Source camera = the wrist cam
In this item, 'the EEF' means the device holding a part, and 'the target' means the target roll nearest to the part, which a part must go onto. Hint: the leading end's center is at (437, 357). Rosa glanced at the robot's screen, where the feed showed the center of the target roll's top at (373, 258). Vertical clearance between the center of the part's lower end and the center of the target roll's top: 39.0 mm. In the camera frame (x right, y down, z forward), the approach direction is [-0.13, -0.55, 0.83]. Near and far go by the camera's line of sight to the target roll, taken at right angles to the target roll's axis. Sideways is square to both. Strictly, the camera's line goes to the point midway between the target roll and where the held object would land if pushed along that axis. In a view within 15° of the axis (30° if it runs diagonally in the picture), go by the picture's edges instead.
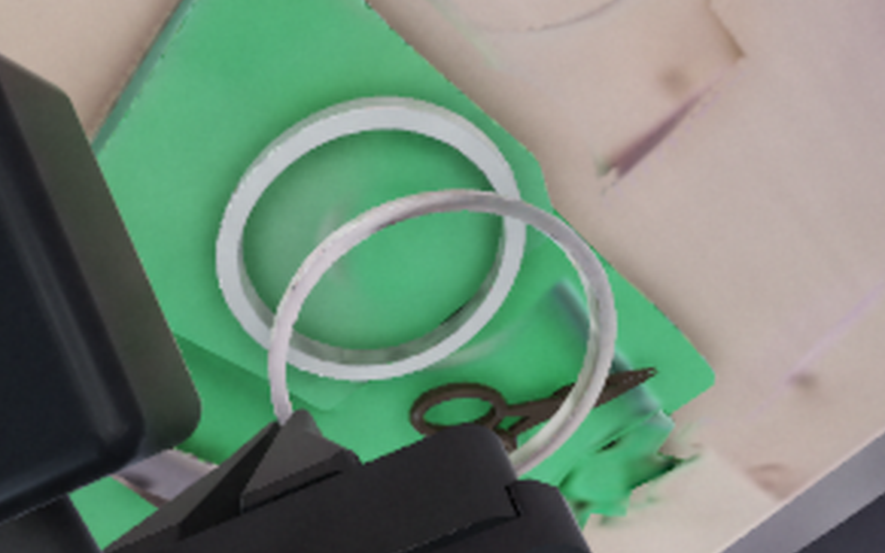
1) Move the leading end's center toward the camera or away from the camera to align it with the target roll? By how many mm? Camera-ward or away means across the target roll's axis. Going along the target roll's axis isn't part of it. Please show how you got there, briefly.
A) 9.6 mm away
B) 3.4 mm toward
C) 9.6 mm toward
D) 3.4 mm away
Leading end at (437, 357), target roll at (373, 258)
Gap along the axis ≈ 39.0 mm
Pushed straight on, it lands at (400, 278)
Its miss has a component of 28.8 px away from the camera
Scale that way ≈ 2.99 px/mm
Offset = 28.8 / 2.99 = 9.6 mm
So: C
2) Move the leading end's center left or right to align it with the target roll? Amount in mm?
Left, 4.8 mm
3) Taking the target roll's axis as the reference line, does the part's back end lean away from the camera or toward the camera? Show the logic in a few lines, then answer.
Leading end at (437, 357)
10 mm back along its center line: (445, 377)
If it were straight, that would be at (448, 382)
The difference has a component of 5.4 px toward the camera
At about 3.23 px/mm, that's 5.4 / 3.23 = 1.7 mm
Its back end leans asin(1.7 / 10) = 10° that way, so its leading end points away from the camera
So: Toward
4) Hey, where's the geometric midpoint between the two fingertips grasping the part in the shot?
(299, 435)
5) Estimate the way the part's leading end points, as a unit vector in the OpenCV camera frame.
[-0.05, -0.42, 0.90]
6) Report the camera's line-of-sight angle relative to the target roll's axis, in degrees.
31°
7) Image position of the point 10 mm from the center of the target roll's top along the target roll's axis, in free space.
(381, 276)
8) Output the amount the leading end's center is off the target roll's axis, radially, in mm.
10.7 mm
